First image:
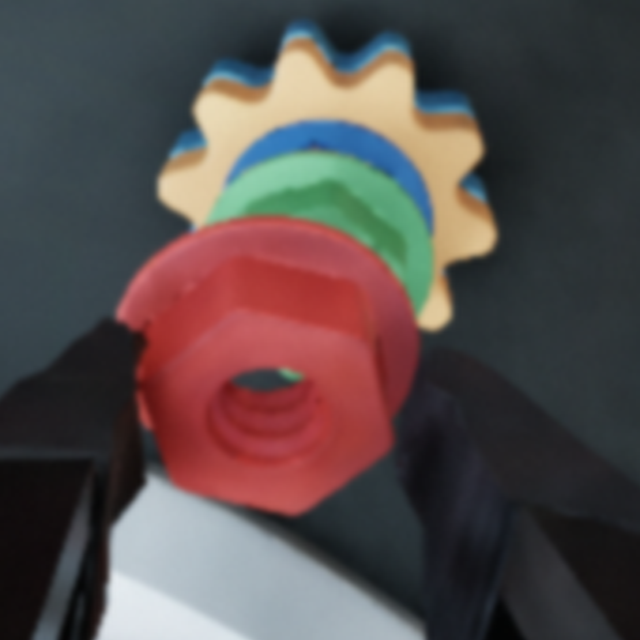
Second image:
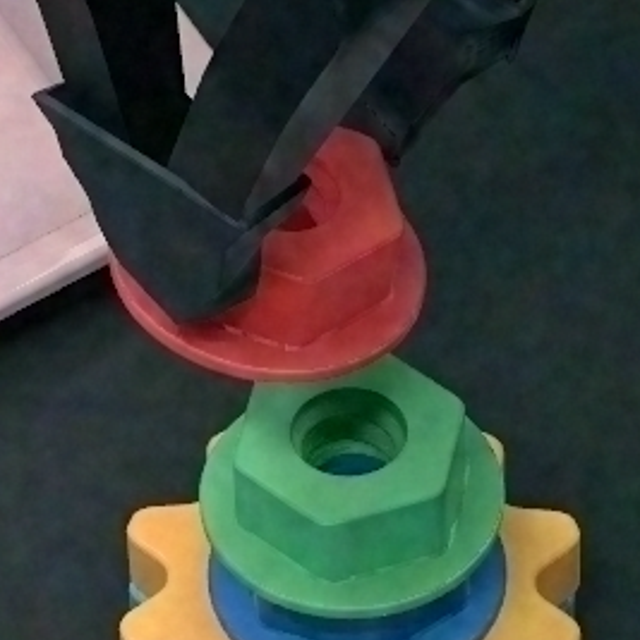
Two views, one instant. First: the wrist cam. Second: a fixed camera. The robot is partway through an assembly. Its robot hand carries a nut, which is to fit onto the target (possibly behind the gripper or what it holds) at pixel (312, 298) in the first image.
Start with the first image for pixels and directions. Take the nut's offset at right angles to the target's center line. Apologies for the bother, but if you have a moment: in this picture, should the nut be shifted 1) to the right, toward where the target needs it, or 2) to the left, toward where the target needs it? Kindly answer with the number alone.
1
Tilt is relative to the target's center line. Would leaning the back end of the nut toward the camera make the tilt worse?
No
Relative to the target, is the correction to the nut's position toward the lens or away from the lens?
Away from the lens
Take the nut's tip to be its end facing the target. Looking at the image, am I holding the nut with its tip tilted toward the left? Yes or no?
Yes
